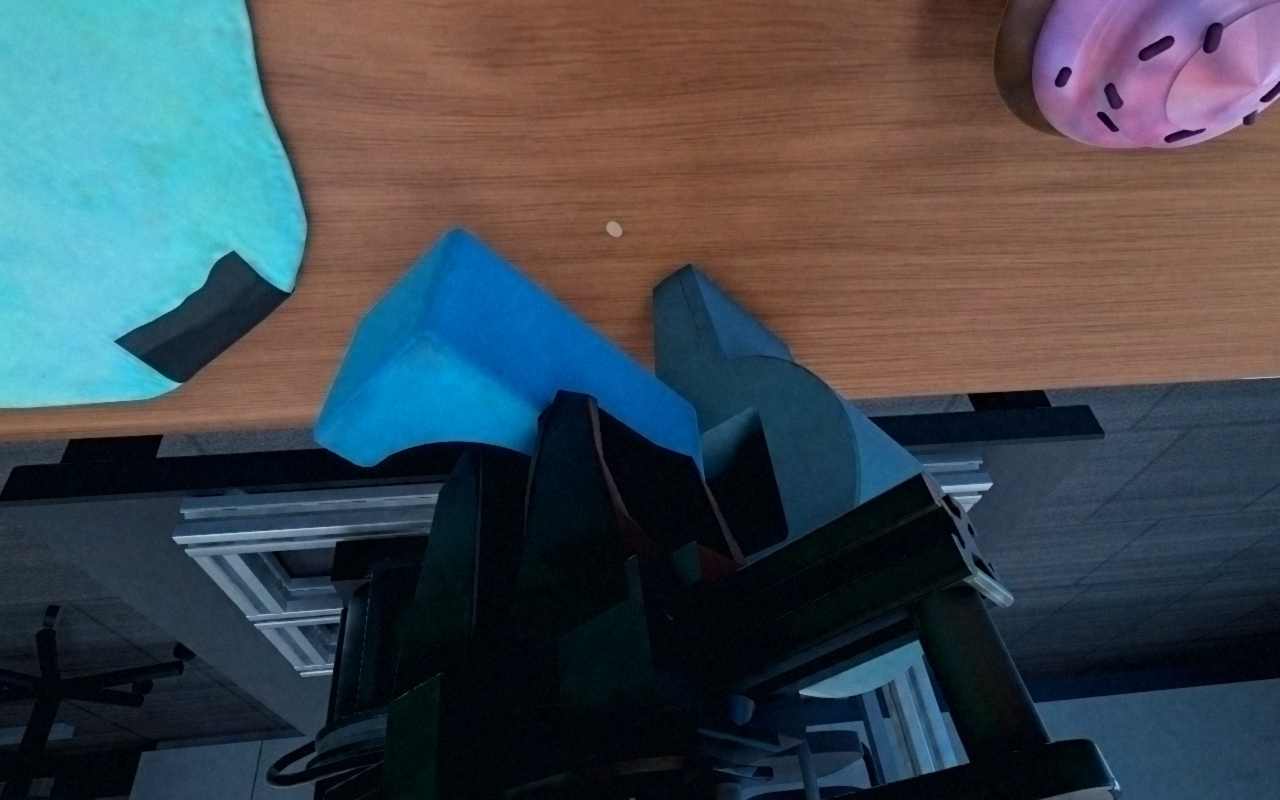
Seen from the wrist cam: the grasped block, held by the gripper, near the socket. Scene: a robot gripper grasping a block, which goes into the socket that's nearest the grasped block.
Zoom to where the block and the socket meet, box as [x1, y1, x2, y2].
[290, 160, 850, 720]
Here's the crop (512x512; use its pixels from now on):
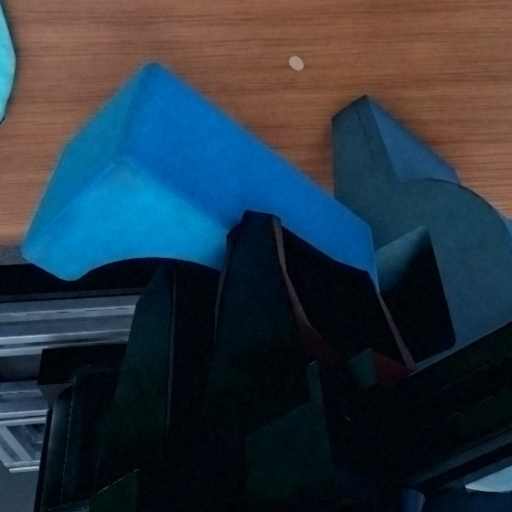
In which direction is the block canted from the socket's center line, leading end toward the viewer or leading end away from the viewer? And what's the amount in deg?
Toward, 9 degrees
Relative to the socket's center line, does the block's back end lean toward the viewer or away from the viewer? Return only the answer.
Away
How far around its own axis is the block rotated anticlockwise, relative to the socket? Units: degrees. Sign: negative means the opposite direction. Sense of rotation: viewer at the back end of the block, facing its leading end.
5
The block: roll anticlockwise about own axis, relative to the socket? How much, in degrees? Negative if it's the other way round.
5
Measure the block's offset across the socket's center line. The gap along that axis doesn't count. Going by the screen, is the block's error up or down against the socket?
The error is down on the screen.
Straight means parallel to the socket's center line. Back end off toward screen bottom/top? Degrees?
Toward screen top, 8°
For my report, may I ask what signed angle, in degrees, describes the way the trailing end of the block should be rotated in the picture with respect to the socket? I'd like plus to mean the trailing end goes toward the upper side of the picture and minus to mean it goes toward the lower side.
-8°
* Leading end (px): (328, 310)
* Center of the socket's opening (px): (385, 308)
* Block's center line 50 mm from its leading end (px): (134, 175)
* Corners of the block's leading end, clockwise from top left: (280, 290), (374, 227), (389, 336), (278, 399)
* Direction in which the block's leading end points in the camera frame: [0.67, 0.54, 0.51]
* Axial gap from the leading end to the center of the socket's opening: 15.8 mm
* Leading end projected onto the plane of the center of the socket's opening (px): (373, 331)
